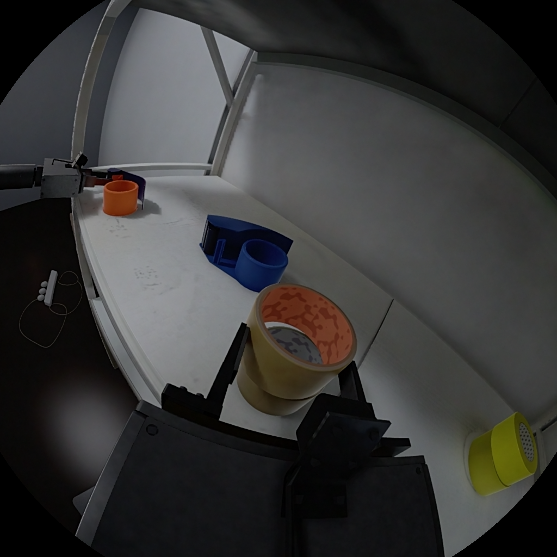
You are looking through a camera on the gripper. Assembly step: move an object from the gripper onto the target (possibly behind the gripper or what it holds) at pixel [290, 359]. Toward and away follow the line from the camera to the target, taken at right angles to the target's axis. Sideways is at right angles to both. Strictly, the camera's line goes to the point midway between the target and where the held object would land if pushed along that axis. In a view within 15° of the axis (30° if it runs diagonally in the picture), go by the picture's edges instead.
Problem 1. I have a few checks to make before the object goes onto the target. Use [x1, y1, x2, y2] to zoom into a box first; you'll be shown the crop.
[180, 260, 380, 460]
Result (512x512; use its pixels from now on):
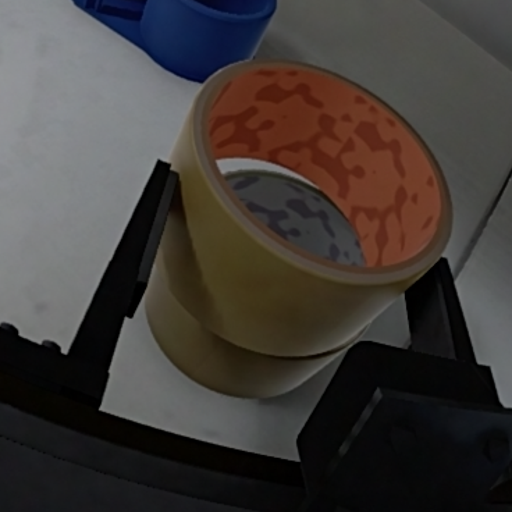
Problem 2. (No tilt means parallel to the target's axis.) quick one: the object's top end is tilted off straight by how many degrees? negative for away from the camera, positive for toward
-2°
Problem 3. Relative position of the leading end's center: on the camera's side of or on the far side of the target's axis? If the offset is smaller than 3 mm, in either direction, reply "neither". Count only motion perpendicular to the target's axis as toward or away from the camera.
Camera's side
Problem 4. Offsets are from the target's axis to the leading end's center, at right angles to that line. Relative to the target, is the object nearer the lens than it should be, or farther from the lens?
Nearer
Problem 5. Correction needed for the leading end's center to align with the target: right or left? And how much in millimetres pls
6.8 mm right
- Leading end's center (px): [269, 242]
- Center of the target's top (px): [282, 255]
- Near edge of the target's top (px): [222, 333]
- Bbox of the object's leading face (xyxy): [146, 147, 378, 357]
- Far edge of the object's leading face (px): [319, 177]
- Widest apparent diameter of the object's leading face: 249 px
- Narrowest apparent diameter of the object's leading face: 189 px
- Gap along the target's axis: 14.5 mm
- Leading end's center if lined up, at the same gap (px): [298, 235]
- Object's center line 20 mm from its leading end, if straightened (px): [293, 210]
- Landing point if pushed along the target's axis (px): [254, 262]
